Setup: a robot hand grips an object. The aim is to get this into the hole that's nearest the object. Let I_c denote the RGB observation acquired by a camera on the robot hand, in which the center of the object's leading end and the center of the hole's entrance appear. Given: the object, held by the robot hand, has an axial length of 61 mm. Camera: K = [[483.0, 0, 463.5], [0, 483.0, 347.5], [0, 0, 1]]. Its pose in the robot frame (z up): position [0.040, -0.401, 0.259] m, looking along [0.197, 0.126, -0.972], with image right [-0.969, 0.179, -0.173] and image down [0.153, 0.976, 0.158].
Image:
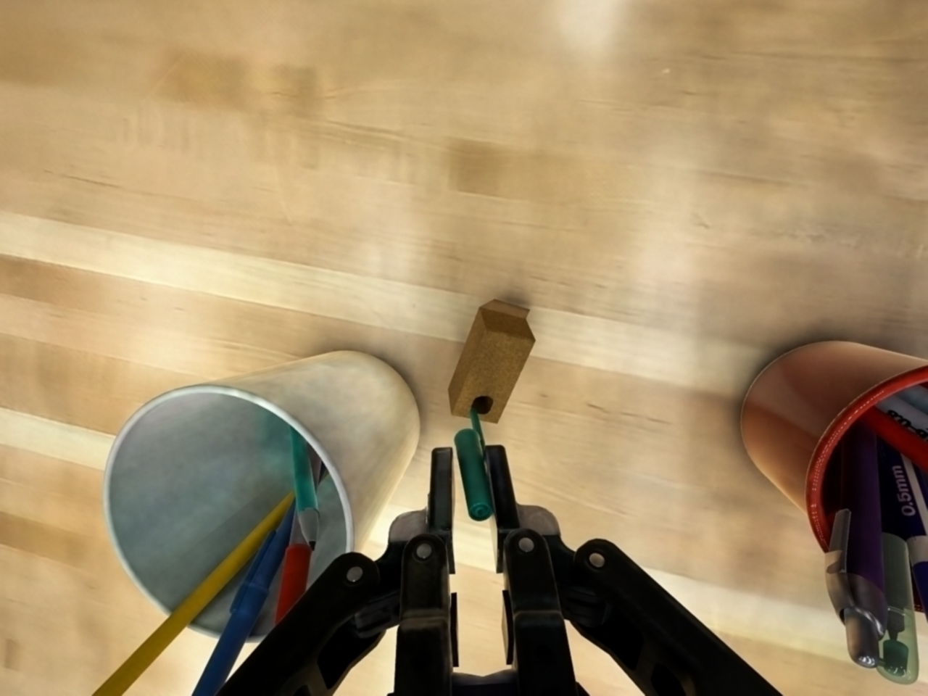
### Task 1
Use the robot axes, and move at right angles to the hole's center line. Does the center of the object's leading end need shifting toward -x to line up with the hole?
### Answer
Yes
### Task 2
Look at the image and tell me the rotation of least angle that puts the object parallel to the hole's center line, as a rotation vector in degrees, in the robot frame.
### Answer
[-7, 0, -2]
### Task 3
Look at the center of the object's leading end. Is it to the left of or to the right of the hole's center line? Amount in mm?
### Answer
Left, 4 mm
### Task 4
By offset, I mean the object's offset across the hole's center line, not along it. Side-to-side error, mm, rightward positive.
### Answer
-4 mm
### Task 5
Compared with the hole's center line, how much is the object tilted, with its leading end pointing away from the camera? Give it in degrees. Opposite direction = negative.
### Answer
7
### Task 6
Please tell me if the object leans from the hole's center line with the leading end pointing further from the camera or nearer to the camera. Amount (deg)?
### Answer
Further, 7°
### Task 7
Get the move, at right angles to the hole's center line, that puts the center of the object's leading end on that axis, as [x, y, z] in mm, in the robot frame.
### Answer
[-4.4, -0.2, -0.9]
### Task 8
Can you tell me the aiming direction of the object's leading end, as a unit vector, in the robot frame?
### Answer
[0.21, -0.30, -0.93]
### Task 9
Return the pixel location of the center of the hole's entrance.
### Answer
(482, 405)
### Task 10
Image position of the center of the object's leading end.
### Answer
(472, 410)
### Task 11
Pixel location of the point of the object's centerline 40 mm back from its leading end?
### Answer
(484, 470)
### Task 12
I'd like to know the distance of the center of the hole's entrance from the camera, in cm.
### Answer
20.8 cm
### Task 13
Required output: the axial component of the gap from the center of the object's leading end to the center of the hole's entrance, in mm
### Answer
2 mm
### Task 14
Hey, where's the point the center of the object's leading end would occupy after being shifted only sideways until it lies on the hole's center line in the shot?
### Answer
(482, 407)
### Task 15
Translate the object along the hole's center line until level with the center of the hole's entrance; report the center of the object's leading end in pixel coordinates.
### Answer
(471, 407)
